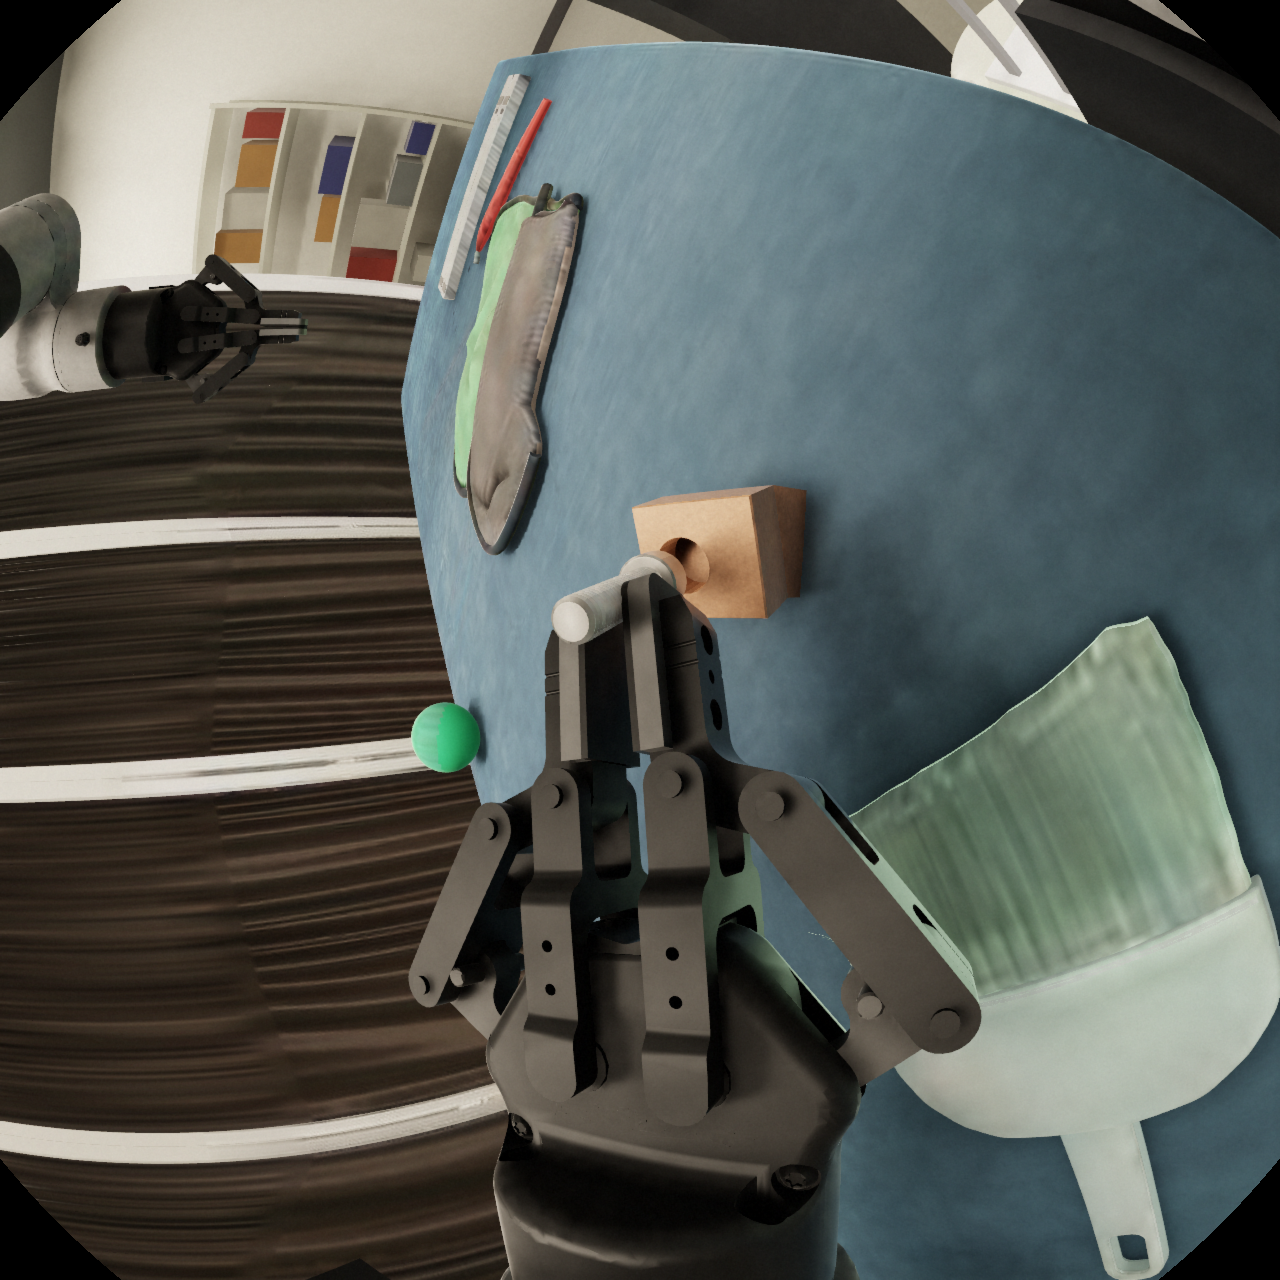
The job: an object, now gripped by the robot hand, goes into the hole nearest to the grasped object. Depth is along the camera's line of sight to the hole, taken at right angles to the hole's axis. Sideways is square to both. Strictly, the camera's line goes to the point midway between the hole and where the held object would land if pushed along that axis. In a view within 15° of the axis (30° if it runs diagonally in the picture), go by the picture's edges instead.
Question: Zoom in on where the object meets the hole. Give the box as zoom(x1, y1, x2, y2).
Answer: zoom(480, 380, 790, 690)
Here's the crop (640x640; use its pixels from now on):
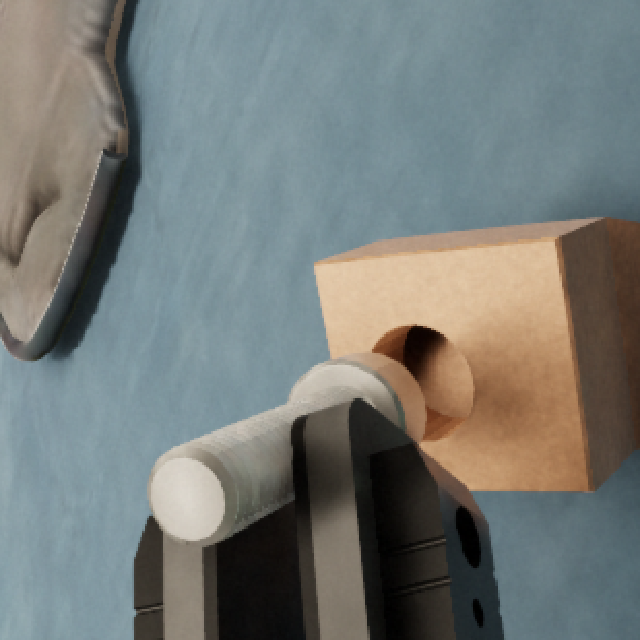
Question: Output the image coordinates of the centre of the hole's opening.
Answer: (418, 383)
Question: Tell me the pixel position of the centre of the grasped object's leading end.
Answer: (370, 411)
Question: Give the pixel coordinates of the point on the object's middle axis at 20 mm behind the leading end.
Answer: (310, 440)
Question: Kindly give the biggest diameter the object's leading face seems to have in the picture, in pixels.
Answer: 123
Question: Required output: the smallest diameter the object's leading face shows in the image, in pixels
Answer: 113
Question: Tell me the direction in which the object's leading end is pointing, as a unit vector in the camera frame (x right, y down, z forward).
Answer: [0.37, -0.26, 0.89]
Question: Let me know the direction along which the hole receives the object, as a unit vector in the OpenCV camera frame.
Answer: [0.52, -0.37, 0.77]
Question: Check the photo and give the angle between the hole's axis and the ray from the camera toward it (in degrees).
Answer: 32.2
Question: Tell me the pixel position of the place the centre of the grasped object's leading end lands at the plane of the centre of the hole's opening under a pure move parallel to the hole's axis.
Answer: (421, 381)
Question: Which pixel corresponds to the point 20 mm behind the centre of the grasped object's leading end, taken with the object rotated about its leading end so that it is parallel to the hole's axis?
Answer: (285, 461)
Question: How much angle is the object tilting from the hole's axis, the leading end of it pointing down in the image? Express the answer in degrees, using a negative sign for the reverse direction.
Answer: 1.9
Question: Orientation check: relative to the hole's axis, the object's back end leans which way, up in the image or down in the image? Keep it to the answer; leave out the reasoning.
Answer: Up
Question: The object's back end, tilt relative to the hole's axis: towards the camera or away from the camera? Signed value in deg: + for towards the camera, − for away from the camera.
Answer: 12.9
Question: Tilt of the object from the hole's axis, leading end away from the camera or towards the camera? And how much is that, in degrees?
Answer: 12.9° away
